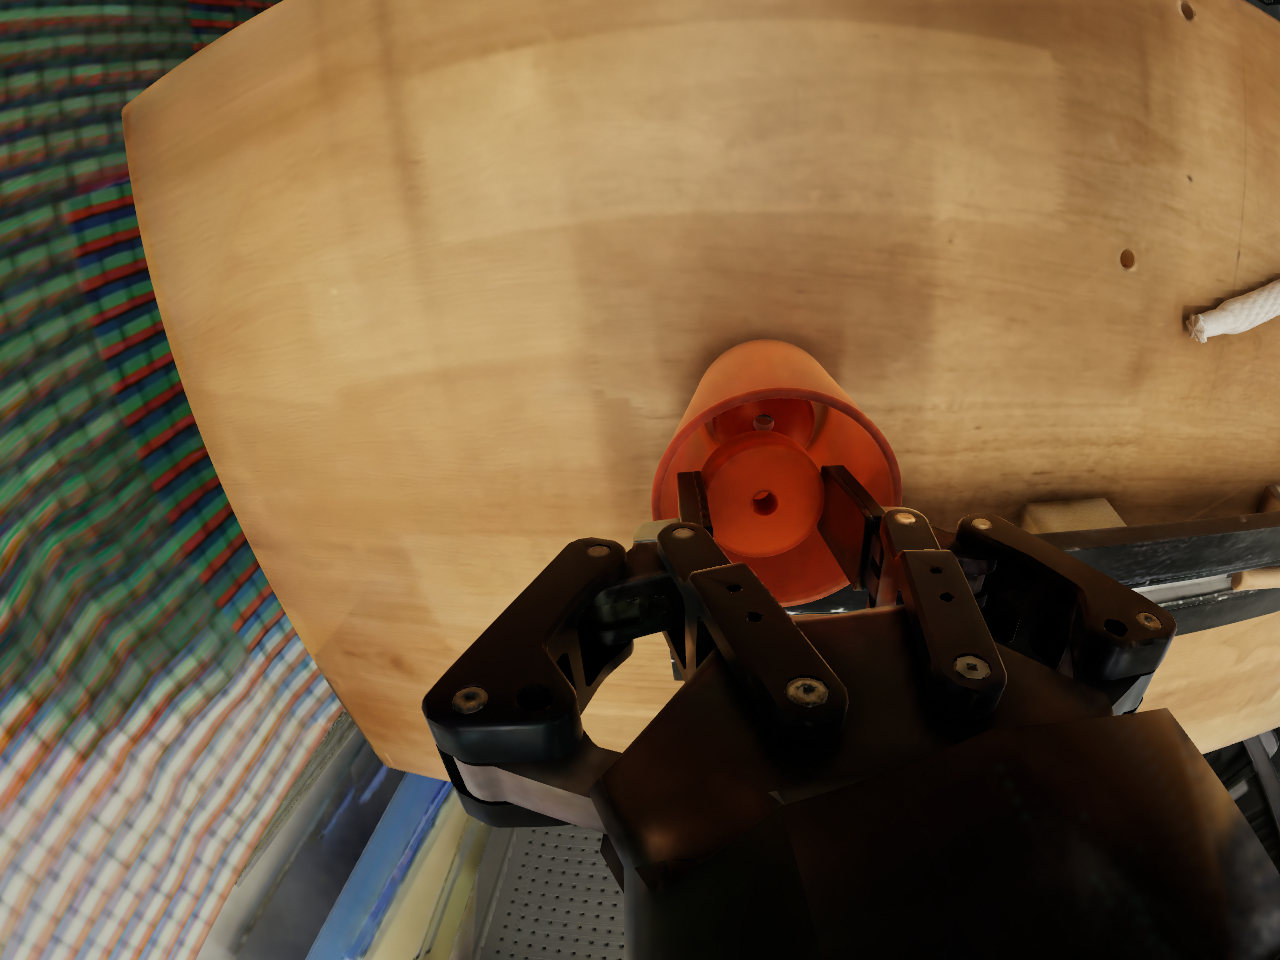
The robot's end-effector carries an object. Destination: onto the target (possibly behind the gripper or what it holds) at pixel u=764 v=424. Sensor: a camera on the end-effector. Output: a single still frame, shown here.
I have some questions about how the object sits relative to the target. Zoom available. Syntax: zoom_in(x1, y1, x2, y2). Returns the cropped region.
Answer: zoom_in(640, 370, 910, 640)
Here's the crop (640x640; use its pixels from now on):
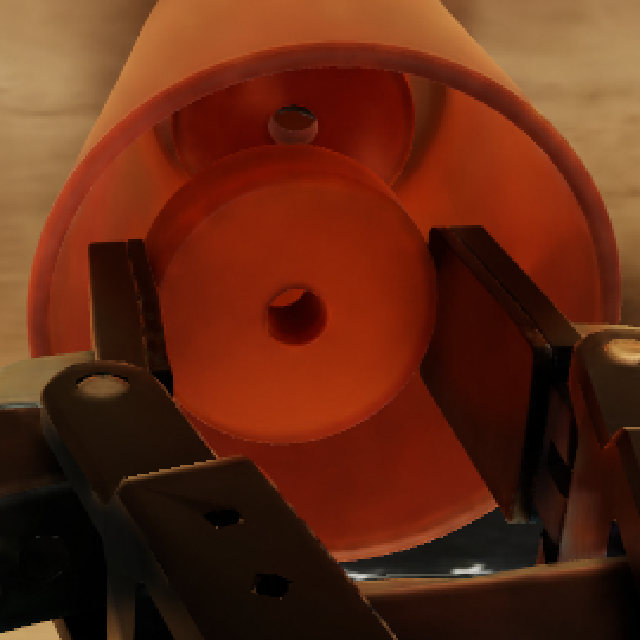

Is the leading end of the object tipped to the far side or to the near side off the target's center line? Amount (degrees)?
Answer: Far side, 7°

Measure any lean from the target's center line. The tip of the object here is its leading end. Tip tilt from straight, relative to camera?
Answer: 7° away from the camera.

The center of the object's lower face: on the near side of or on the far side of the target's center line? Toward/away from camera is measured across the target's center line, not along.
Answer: Far side

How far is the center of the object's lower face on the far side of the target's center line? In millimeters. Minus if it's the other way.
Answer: 3.9

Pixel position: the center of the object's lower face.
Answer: (279, 280)

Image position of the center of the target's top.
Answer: (294, 128)

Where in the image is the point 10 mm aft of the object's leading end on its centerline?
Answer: (295, 312)

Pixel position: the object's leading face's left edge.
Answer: (135, 300)

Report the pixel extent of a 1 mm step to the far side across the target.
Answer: 6.0

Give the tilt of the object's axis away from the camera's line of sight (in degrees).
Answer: 26°

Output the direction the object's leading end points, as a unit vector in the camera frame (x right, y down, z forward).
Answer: [0.00, -0.38, 0.93]

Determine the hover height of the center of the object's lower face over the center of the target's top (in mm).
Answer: 37.0 mm

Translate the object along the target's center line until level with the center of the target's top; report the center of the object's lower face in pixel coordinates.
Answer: (273, 153)

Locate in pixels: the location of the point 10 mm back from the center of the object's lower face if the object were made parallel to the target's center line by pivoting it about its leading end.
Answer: (281, 323)
